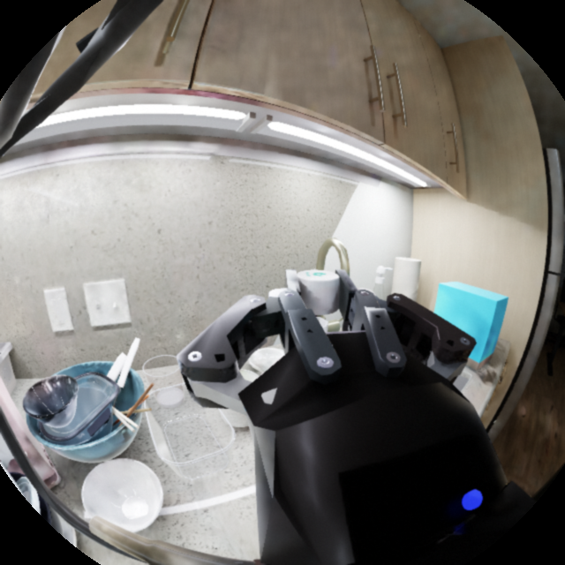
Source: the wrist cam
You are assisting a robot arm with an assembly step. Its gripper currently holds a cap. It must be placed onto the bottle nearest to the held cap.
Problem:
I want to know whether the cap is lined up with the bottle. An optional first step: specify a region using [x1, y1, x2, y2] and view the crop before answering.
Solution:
[250, 250, 370, 370]
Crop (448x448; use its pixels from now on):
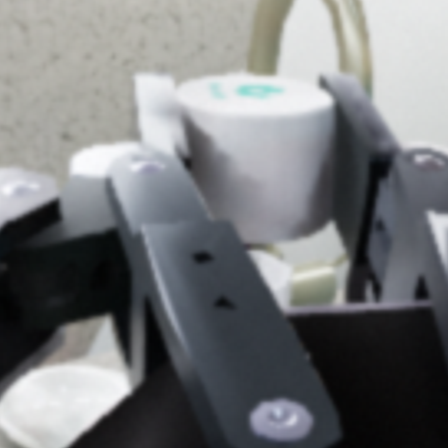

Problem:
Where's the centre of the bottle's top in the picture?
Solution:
[229, 269]

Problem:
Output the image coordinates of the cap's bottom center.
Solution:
[248, 210]

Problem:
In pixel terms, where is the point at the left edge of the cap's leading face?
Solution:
[163, 205]

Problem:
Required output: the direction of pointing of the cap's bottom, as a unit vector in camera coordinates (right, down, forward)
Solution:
[-0.01, 0.96, 0.29]

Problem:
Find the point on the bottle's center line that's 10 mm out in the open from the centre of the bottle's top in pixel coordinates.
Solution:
[232, 225]

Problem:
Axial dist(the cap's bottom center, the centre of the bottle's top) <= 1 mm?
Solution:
no

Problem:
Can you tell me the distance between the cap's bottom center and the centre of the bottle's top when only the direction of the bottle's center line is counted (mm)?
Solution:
17.2 mm

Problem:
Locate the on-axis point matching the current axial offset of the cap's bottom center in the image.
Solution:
[234, 192]

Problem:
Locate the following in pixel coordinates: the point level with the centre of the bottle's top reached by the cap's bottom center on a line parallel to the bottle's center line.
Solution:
[242, 291]

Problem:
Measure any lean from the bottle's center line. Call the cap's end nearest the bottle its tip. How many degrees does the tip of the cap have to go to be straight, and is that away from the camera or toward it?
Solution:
4°, toward the camera

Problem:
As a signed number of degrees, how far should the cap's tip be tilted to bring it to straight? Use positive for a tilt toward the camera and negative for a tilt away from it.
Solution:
+4°

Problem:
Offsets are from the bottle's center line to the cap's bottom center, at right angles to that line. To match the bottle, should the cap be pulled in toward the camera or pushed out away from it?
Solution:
Pushed out

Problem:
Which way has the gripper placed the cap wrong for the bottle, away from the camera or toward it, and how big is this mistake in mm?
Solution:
Toward the camera, 11.1 mm.

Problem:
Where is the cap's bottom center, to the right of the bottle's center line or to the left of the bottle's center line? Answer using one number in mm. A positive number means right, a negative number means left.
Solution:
2.9

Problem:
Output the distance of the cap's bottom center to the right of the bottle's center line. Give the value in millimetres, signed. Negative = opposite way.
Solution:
2.9

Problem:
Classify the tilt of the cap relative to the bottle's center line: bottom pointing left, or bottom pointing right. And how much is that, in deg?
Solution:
0 degrees
